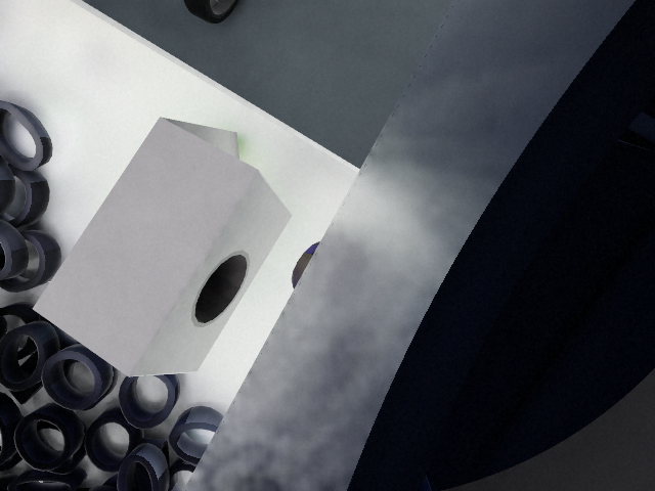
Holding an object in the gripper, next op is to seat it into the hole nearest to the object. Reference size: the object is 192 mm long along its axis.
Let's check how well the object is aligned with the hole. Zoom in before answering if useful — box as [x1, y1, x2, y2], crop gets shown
[40, 30, 370, 360]
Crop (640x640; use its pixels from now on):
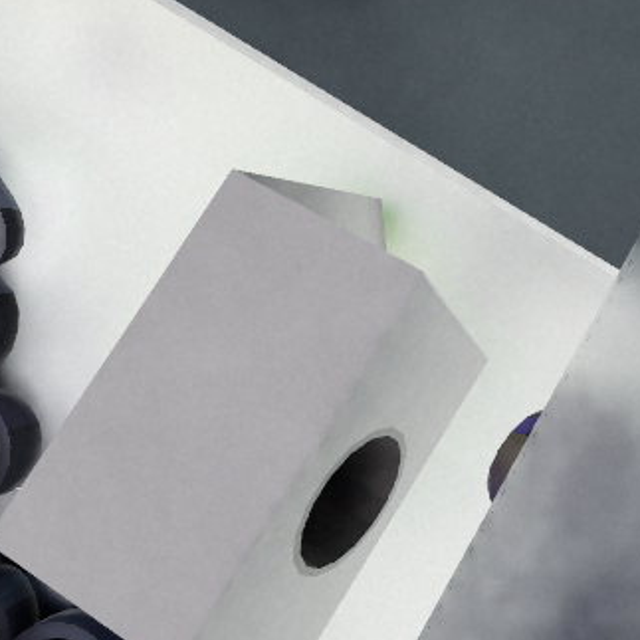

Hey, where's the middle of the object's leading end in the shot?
(519,454)

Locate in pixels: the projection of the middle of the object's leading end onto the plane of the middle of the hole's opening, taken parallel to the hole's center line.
(424,399)

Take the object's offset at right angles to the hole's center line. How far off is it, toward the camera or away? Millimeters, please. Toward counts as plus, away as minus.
-3.2 mm

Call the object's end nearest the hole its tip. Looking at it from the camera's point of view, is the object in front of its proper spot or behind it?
behind

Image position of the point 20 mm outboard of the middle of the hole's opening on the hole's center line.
(441,557)

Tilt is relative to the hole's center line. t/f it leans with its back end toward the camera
true

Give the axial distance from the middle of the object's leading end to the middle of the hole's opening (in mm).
21.8

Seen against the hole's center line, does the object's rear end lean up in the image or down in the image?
down

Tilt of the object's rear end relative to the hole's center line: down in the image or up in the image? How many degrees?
2.6° down

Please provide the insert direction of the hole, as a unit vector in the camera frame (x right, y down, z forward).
[-0.85, -0.47, 0.24]

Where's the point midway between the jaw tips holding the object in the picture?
(586,487)

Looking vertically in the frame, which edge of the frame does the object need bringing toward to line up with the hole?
The bottom edge

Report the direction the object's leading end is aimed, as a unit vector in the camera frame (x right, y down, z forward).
[-0.80, -0.48, 0.35]

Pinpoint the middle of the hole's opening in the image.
(353,502)

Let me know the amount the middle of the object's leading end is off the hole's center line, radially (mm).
23.7
